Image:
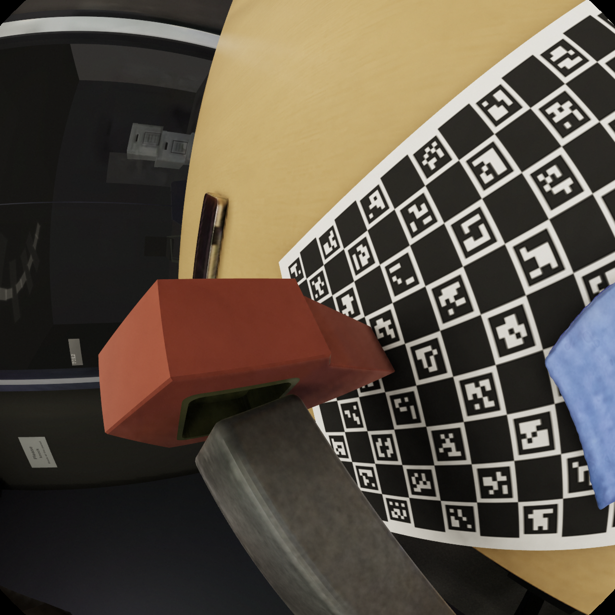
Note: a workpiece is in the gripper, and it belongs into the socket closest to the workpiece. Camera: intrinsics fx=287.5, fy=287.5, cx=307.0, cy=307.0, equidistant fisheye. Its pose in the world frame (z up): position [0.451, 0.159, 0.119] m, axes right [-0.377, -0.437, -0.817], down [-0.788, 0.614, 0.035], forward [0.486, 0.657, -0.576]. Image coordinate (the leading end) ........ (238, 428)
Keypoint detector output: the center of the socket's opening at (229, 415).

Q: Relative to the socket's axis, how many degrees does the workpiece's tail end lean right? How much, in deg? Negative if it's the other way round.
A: +9
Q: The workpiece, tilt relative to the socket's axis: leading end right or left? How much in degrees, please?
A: 9° left
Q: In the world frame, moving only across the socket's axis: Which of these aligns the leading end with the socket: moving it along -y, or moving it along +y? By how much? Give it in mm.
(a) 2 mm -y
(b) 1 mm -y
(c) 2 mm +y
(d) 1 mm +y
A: c
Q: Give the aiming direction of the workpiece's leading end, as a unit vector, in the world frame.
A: [0.99, 0.04, 0.16]
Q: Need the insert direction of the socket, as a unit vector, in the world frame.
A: [1.00, 0.00, 0.00]
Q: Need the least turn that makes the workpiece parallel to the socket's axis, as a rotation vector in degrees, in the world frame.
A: [0, 9, -2]
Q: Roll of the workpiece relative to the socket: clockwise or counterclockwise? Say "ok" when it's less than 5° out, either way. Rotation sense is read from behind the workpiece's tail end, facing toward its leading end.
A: ok
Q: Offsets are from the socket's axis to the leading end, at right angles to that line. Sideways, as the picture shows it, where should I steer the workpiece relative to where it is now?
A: Further left
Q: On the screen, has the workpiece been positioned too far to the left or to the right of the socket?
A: It has been positioned too far to the right.
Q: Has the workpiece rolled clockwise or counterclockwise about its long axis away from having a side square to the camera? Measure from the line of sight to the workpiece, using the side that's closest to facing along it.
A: clockwise
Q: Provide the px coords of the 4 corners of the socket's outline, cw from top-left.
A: (189, 399), (295, 380), (253, 424), (181, 439)
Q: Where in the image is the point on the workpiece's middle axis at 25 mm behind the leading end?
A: (277, 495)
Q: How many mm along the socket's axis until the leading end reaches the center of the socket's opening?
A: 5 mm
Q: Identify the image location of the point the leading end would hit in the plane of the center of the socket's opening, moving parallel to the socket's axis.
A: (233, 413)
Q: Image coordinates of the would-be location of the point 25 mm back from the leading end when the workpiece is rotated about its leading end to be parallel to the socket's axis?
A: (265, 500)
